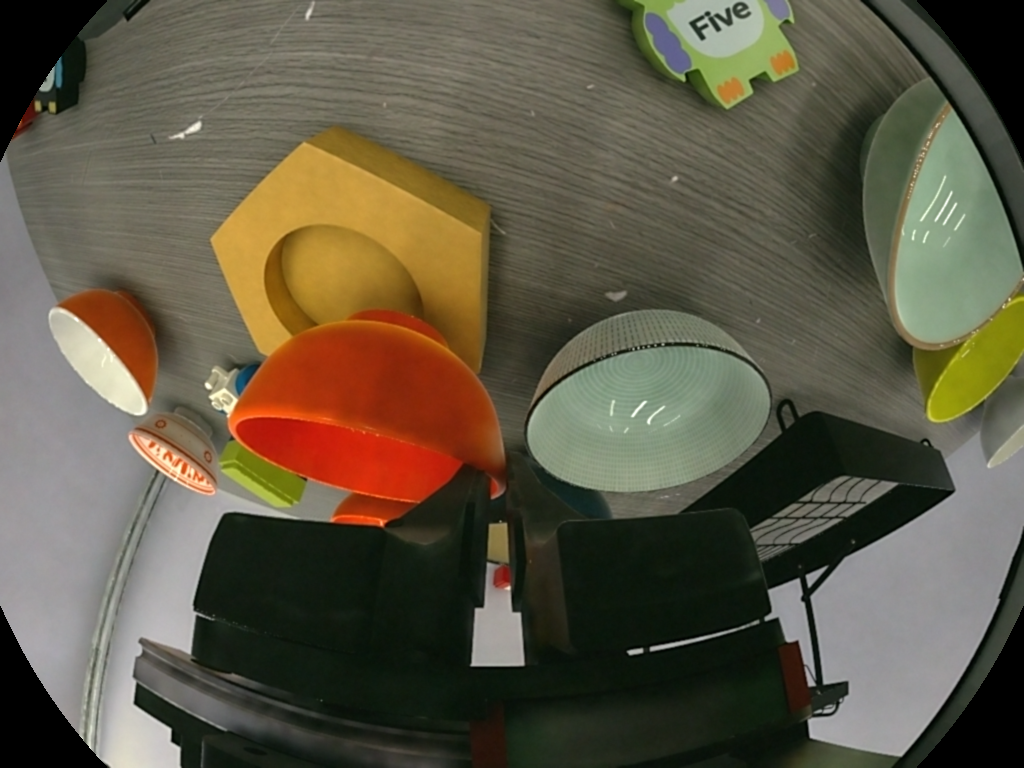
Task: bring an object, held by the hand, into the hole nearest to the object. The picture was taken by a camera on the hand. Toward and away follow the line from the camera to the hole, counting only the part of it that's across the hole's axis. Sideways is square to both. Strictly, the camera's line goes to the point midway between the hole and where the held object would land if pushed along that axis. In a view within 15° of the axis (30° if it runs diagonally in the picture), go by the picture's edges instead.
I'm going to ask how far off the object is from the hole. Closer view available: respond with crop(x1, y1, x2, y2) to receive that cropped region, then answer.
crop(180, 150, 660, 630)
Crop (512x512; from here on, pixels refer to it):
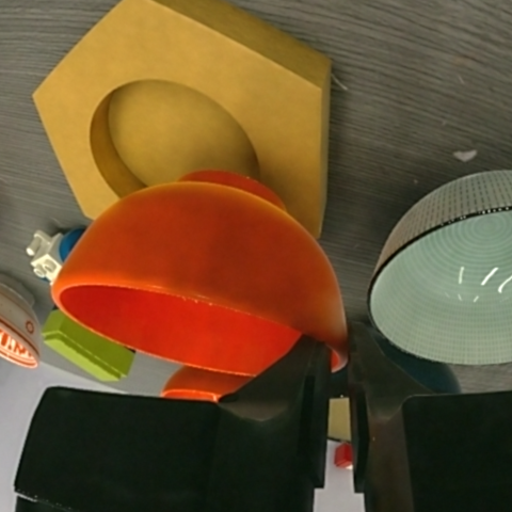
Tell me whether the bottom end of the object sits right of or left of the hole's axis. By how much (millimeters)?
right, 30.8 mm
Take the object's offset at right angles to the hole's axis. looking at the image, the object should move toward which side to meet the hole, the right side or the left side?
the left side
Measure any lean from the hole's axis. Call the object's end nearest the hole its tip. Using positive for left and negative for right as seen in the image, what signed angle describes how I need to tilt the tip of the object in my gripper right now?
-7.5°
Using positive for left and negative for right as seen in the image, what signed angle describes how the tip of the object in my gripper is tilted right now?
7.5°
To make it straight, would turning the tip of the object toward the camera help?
No
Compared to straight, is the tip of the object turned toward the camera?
Yes
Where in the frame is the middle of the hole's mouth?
(169, 164)
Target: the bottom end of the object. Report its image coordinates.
(228, 206)
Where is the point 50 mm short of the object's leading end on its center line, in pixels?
(200, 319)
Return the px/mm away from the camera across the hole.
1.7
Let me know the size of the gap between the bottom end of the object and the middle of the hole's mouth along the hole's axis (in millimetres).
5.4 mm
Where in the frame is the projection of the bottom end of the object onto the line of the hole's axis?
(164, 172)
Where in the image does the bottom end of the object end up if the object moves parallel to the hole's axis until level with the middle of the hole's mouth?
(231, 198)
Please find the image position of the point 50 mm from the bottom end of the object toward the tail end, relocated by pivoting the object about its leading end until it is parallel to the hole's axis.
(190, 305)
